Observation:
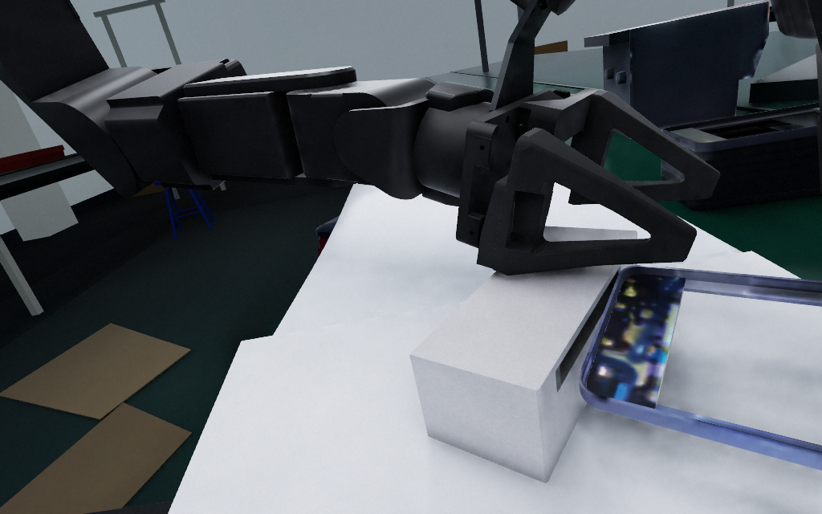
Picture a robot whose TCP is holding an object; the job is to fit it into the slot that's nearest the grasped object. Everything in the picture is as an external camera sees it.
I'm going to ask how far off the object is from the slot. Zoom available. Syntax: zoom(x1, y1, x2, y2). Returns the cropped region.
zoom(440, 144, 810, 514)
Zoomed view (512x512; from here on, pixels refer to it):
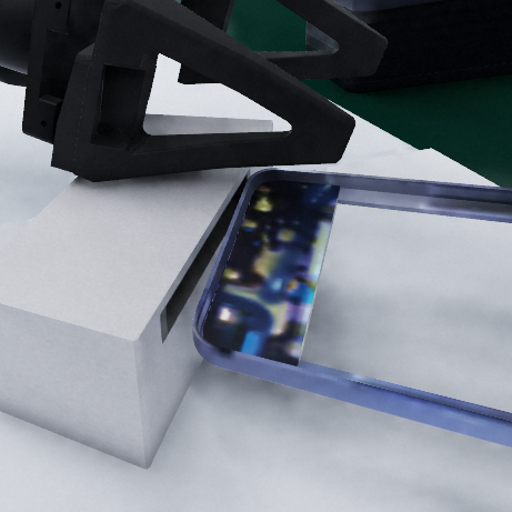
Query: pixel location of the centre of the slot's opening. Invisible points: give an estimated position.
(212, 242)
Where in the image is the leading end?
(222, 250)
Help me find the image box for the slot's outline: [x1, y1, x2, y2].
[165, 173, 247, 334]
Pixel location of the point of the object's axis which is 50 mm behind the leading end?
(432, 285)
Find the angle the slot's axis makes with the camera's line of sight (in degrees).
75.4°
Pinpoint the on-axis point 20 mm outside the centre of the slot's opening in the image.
(286, 255)
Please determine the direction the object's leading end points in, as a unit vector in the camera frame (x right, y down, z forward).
[-0.80, -0.09, 0.59]
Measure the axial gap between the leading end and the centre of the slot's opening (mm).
3.0 mm
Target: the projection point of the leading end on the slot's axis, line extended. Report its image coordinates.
(223, 244)
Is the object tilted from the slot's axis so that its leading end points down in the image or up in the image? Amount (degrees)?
Down, 0.2°
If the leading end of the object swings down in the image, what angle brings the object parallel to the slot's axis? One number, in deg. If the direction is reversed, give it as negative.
-0.2
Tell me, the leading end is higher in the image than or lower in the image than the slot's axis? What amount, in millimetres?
Lower, 1.7 mm
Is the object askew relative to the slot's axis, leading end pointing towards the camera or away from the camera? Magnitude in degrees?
Towards, 1.0°
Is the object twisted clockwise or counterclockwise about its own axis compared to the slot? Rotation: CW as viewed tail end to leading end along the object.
Counterclockwise
